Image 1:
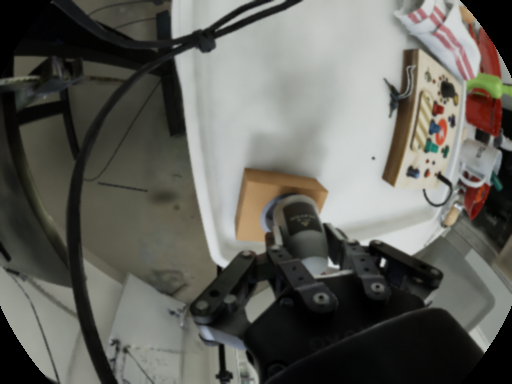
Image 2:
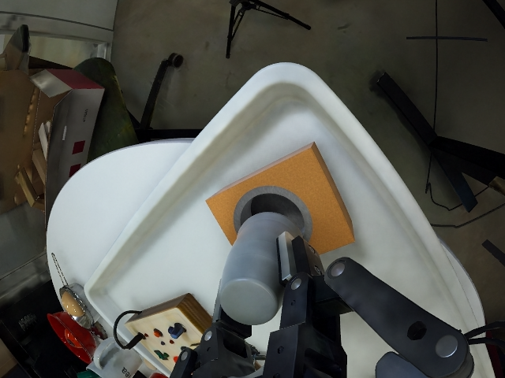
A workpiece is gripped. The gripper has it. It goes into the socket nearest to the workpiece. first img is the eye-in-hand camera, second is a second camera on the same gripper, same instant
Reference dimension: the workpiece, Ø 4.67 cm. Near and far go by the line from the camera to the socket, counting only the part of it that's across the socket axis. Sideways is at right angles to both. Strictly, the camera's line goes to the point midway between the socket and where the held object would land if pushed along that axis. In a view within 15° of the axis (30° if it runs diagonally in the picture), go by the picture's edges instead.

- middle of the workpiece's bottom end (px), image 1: x=295, y=214
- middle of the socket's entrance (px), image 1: x=286, y=217
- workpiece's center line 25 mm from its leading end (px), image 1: x=300, y=230
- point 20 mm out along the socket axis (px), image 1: x=292, y=228
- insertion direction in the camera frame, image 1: [-0.14, -0.46, 0.88]
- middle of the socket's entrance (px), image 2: x=271, y=225
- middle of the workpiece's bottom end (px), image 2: x=270, y=243
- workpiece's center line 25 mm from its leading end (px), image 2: x=264, y=259
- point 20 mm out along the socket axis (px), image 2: x=264, y=238
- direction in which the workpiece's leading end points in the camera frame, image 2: [0.20, -0.19, 0.96]
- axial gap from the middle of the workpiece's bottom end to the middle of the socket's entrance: 8.1 mm
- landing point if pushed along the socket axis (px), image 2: x=272, y=238
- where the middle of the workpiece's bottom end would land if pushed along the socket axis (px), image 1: x=293, y=210

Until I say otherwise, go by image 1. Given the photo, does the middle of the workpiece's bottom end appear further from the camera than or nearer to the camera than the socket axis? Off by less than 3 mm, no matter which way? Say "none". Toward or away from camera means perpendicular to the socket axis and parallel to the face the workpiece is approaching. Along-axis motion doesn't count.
nearer

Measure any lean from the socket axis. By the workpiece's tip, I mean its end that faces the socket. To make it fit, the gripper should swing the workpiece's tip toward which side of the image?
Left

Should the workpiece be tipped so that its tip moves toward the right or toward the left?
Its tip should move toward the left.

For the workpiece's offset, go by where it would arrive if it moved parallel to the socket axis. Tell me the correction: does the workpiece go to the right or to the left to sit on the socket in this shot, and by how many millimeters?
To the left, 9.4 millimeters

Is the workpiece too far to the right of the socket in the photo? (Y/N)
Y

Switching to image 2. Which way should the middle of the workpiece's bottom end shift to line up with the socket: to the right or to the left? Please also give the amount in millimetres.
left, 4.9 mm
